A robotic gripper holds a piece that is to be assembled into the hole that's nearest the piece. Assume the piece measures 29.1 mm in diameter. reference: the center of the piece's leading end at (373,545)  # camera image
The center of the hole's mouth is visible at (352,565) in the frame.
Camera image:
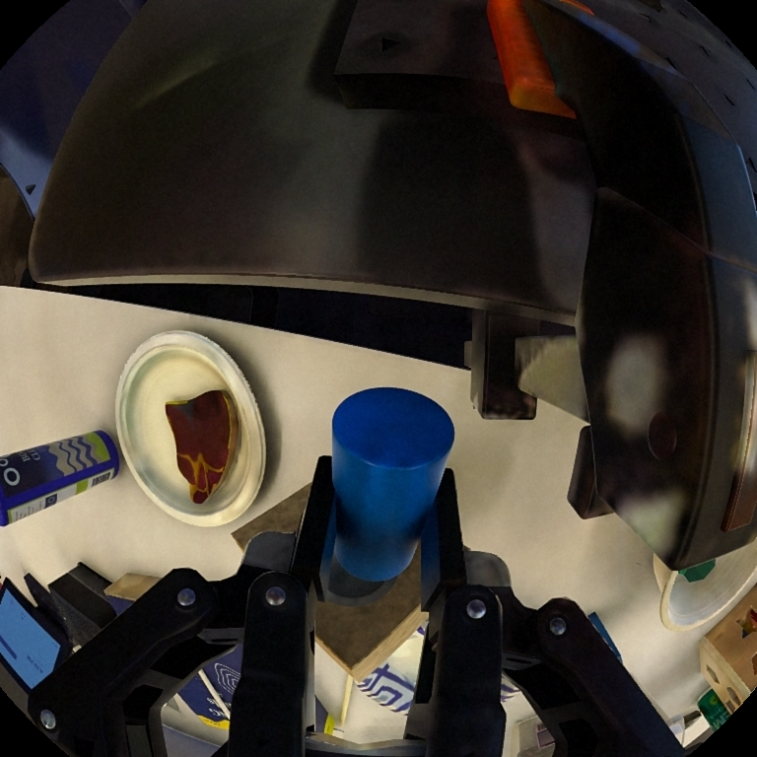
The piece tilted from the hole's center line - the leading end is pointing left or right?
Left
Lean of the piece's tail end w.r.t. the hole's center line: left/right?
Right
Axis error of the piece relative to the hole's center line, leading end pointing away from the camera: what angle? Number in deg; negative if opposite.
2
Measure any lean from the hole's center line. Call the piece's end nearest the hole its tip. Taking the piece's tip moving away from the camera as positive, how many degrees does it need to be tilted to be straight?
-2°
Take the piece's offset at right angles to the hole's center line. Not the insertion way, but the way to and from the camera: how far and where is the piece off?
5 mm too close to the camera
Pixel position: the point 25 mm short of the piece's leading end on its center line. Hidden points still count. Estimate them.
(380,507)
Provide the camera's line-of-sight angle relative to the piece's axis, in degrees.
29
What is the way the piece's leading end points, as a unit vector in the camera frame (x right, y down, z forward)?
[-0.08, 0.83, 0.54]
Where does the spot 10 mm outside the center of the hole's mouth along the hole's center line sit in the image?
(350,554)
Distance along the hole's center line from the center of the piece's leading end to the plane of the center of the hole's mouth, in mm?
25 mm
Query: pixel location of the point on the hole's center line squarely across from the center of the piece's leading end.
(347,536)
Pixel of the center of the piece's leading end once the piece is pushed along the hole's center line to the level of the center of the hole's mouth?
(375,574)
